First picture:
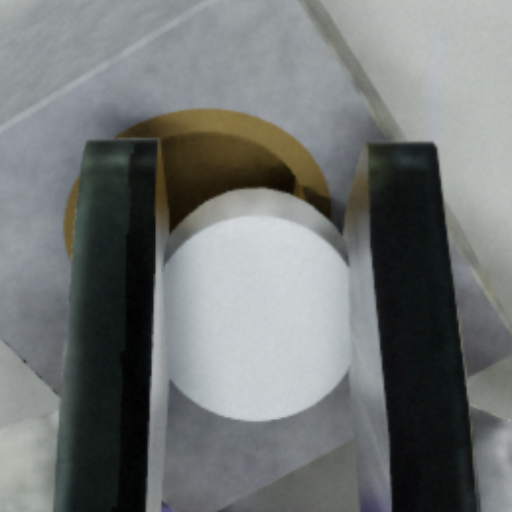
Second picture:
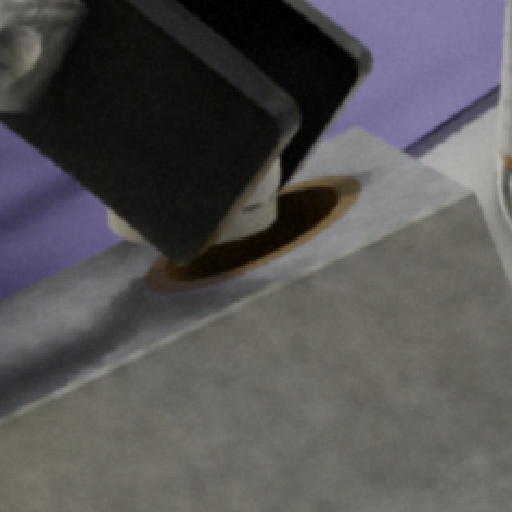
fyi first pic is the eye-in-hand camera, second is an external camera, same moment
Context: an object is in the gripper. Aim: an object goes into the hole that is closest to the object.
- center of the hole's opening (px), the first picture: [199, 226]
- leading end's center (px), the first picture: [255, 279]
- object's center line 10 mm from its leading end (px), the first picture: [256, 308]
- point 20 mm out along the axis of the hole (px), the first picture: [217, 345]
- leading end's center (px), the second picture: [192, 220]
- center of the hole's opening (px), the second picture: [250, 232]
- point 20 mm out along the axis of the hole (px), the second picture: [184, 87]
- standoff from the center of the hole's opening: 0.005 m
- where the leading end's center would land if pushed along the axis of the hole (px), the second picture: [211, 258]
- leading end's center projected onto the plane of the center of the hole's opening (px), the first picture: [249, 249]
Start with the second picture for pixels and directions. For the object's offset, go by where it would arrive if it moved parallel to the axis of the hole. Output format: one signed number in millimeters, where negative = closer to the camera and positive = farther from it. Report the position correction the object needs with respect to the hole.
3
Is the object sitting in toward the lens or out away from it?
in
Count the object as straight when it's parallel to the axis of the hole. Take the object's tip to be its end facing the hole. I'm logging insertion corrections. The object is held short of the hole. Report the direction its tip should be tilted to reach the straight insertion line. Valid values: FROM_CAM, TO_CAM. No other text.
TO_CAM
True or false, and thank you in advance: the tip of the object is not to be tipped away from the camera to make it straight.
True
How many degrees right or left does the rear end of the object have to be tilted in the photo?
21.3° left.
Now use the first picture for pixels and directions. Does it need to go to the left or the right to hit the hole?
left
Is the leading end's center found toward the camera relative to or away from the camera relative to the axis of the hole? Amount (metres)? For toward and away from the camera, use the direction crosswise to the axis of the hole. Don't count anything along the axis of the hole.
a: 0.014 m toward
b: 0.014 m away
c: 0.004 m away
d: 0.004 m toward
c
